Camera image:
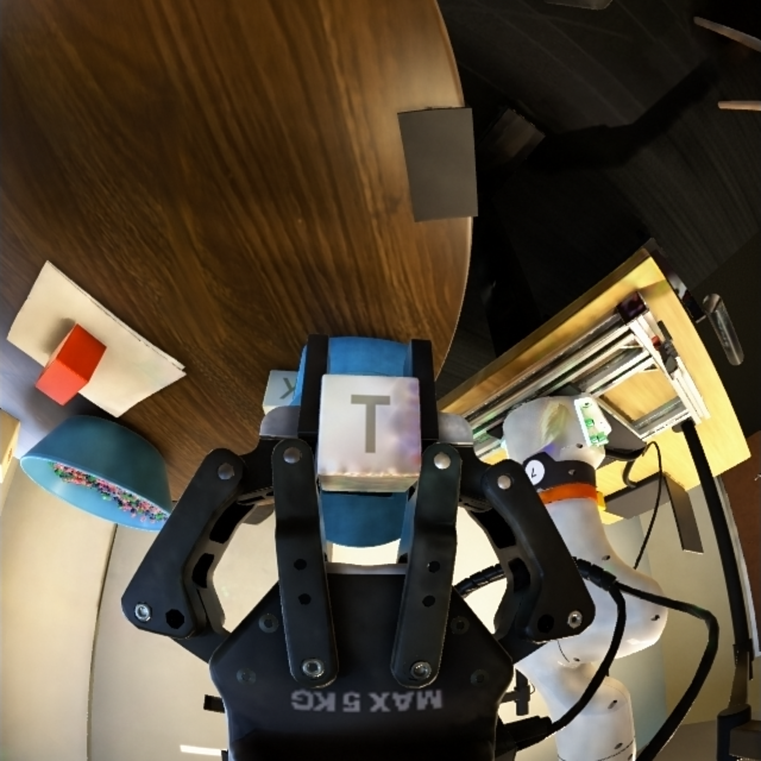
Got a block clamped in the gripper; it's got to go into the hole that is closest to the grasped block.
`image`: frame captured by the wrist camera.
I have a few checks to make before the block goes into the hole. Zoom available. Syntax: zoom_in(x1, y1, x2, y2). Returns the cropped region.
zoom_in(280, 390, 450, 560)
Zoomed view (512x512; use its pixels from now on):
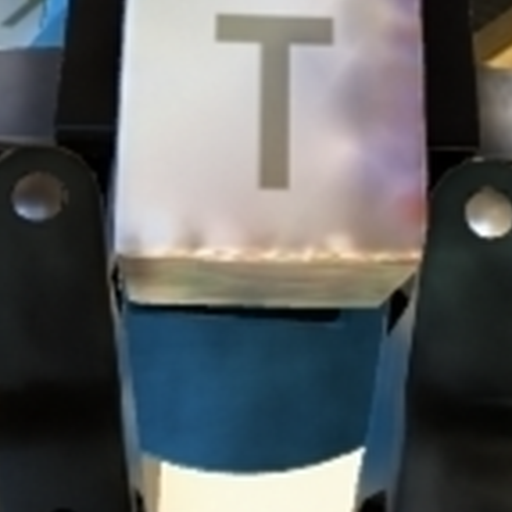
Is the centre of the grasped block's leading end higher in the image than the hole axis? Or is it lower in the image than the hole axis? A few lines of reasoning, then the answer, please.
Leading end at x=256, y=178, hole at x=245, y=205
Gap along the axis ≈ 21.2 mm
Pushed straight in, it lands at x=250, y=189
Its miss has a component of 15.9 px toward the top of the picture
Scale that way ≈ 7.32 px/mm
Offset = 15.9 / 7.32 = 2.2 mm
Answer: Higher
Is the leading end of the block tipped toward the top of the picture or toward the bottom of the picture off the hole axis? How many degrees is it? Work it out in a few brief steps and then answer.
Leading end at x=256, y=178
20 mm back along its center line: x=265, y=131
If it were straight, that would be at x=263, y=165
The difference has a component of 34.4 px toward the top of the picture
At about 9.74 px/mm, that's 34.4 / 9.74 = 3.5 mm
Its tail end leans asin(3.5 / 20) = 10° that way, so its leading end points toward the bottom of the picture
Answer: Down, 10°
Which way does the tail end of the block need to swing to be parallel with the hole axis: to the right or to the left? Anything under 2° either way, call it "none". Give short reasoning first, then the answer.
Leading end at x=256, y=178
20 mm back along its center line: x=265, y=131
If it were straight, that would be at x=263, y=165
The difference has a component of 1.3 px to the right
At about 9.81 px/mm, that's 1.3 / 9.81 = 0.1 mm
Its tail end leans asin(0.1 / 20) = 0° that way
Answer: none
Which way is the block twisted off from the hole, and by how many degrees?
Counterclockwise, 3°
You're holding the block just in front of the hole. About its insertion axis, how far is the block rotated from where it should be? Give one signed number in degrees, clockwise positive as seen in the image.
-3°
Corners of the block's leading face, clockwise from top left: x=137, y=52, x=377, y=60, x=382, y=308, x=125, y=303
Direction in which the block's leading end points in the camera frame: [-0.08, 0.41, 0.91]
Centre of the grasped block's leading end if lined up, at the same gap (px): x=251, y=197
